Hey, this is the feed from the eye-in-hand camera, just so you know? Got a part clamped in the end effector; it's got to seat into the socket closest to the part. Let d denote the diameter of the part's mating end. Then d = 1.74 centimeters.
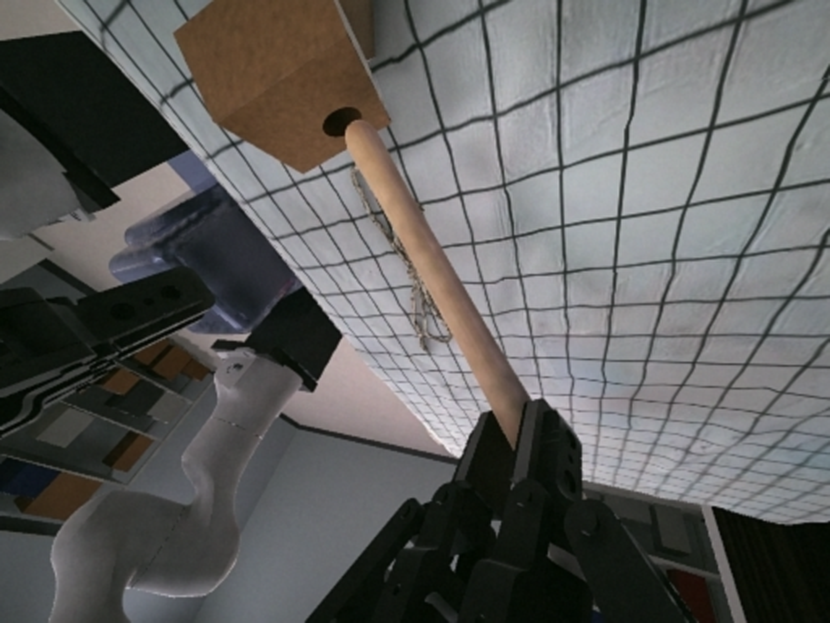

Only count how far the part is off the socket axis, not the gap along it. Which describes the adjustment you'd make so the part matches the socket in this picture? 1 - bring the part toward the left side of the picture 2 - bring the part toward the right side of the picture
1
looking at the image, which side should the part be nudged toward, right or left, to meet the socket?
left
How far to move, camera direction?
14 mm away from the camera.
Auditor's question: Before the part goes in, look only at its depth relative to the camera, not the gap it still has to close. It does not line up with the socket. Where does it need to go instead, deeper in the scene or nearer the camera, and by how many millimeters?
Deeper in the scene, 14 mm
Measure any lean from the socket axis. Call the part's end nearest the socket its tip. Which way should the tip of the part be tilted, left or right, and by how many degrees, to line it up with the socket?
Right, 5.8 degrees
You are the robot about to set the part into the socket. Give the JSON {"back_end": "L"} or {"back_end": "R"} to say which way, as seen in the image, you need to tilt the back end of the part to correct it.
{"back_end": "L"}
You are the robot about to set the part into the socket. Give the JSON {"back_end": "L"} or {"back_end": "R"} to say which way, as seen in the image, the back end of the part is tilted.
{"back_end": "R"}
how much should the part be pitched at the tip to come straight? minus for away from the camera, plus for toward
+10.6°
